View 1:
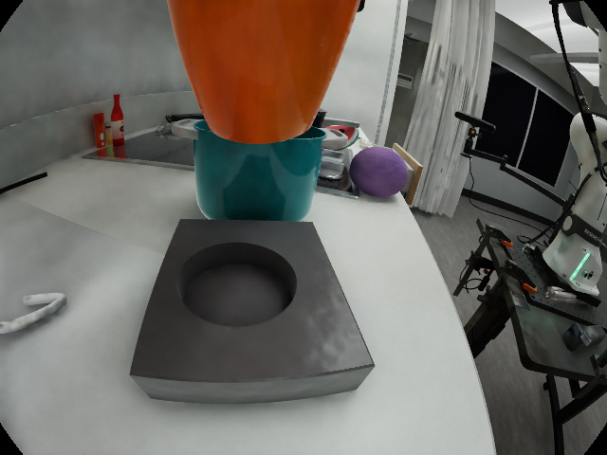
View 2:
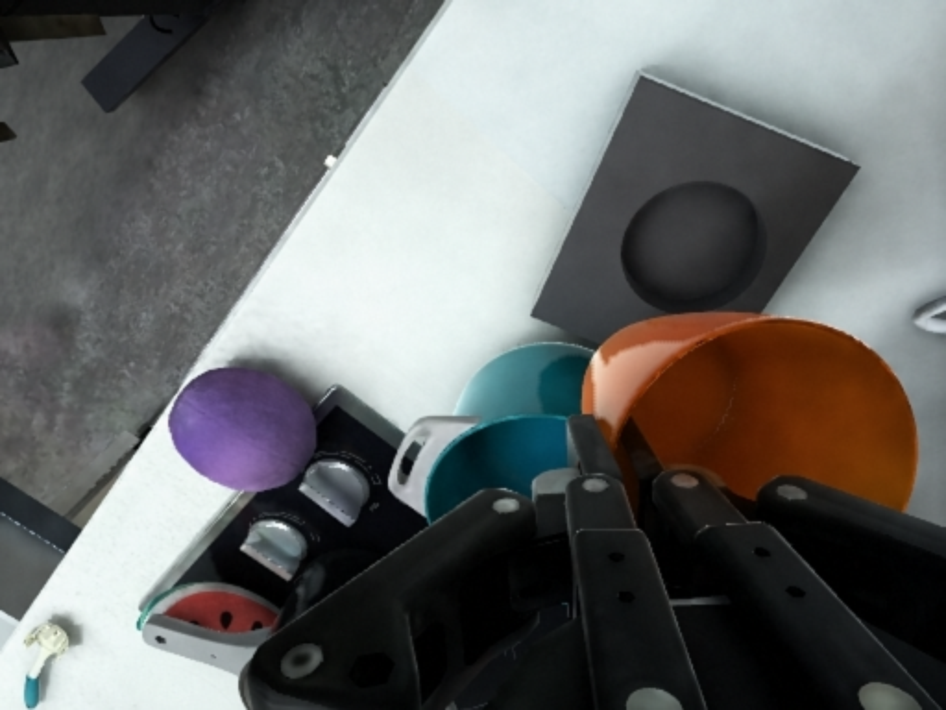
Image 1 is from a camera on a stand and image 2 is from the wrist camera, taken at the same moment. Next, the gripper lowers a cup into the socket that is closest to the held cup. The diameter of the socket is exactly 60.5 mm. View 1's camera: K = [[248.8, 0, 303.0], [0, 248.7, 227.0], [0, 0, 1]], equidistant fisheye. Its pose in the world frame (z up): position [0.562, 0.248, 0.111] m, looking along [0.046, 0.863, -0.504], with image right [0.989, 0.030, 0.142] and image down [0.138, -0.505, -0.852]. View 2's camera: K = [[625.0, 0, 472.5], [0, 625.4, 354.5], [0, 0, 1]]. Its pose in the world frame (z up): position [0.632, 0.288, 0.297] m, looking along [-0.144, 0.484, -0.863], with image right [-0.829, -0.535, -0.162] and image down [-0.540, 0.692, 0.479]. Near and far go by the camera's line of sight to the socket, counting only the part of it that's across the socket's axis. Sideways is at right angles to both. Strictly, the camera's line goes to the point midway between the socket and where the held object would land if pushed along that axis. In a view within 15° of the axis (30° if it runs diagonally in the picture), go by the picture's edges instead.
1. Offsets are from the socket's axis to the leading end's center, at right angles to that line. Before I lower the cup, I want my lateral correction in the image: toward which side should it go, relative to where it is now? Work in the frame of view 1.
The left.

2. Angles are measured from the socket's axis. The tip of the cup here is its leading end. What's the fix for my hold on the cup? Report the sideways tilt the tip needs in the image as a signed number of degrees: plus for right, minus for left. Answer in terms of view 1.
-6°

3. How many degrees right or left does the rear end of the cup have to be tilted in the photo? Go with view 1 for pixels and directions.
6° right.

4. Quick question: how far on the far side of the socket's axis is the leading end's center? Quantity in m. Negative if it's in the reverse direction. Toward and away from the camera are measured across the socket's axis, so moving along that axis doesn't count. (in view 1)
0.033

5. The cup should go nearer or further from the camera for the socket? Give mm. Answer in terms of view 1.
Nearer, 33 mm.

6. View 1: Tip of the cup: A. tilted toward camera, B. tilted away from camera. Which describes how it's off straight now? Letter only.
B

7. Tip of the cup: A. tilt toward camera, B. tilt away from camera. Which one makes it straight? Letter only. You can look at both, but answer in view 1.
A
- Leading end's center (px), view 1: (260, 117)
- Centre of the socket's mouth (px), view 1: (236, 277)
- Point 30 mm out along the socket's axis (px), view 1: (235, 225)
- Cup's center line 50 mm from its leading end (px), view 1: (262, 16)
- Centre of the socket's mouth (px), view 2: (692, 251)
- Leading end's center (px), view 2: (651, 389)
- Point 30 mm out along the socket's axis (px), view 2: (703, 276)
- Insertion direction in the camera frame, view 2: [0.16, -0.48, 0.86]
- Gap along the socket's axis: 0.072 m
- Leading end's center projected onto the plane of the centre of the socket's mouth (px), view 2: (638, 307)
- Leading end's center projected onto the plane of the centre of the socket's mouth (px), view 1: (252, 239)
